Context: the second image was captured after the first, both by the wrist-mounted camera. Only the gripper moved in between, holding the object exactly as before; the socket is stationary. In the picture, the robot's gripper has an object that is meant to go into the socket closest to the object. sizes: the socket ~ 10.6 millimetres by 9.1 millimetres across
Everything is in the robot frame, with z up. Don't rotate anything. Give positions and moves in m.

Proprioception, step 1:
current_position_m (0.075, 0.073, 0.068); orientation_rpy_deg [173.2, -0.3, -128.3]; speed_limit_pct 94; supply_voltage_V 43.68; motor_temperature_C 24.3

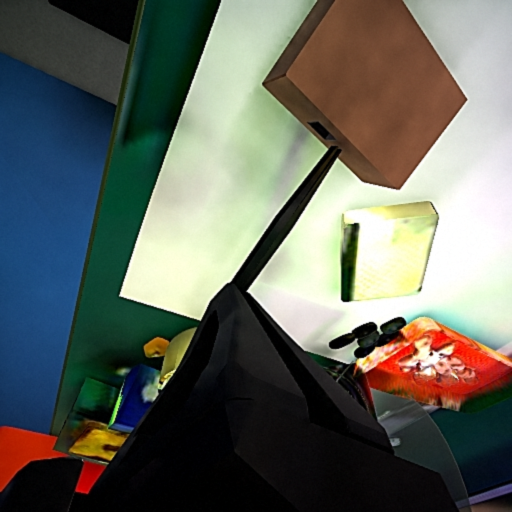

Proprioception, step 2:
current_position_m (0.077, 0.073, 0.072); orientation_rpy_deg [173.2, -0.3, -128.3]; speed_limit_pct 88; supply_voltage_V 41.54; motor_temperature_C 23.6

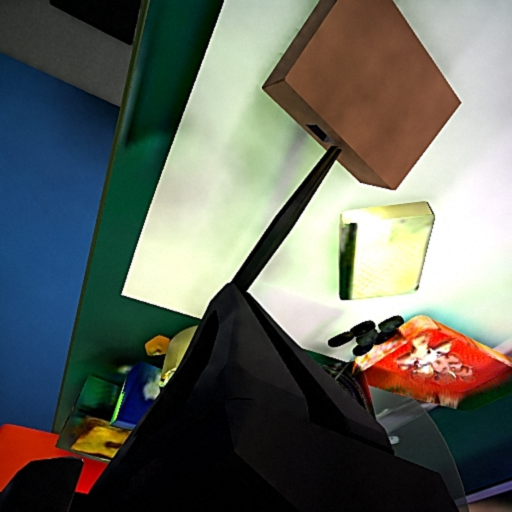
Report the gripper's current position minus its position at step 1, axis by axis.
(0.002, 0.000, 0.004)
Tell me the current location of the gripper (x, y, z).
(0.077, 0.073, 0.072)
